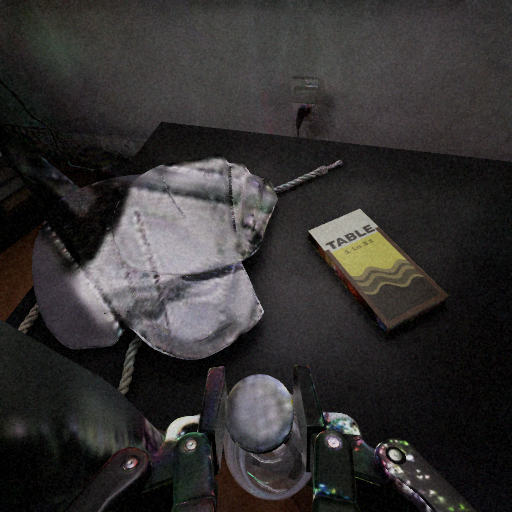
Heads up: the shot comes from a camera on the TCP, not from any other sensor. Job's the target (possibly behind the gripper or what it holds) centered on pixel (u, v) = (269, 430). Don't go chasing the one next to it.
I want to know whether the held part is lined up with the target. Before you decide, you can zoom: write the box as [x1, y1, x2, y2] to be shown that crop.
[220, 340, 380, 500]
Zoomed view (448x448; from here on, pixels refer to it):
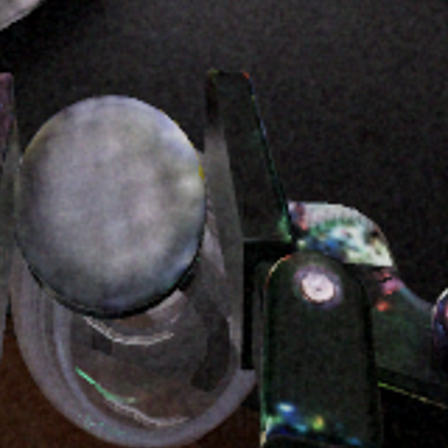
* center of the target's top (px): x=139, y=252
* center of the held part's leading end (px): x=109, y=207
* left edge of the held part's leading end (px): x=13, y=208
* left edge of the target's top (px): x=48, y=253
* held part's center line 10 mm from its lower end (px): x=109, y=202
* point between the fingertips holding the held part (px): x=113, y=118
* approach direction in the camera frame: [0.08, 0.61, 0.79]
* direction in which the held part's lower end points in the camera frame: [0.02, 0.49, 0.87]
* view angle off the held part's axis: 4°
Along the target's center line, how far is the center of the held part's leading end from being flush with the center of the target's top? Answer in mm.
Unclear when looking along the axis: roughly 22 to 44 mm. A side view would help.
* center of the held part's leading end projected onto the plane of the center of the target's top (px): x=123, y=252
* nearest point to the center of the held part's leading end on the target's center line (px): x=129, y=206
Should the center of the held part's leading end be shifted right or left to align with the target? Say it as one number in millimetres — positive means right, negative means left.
3.2
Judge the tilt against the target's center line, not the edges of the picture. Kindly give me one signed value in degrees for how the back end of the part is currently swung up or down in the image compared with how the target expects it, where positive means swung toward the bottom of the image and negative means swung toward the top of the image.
+8°
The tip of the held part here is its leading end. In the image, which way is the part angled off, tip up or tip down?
Tip up
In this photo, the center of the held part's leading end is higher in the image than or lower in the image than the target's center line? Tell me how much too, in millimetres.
0.1 mm lower
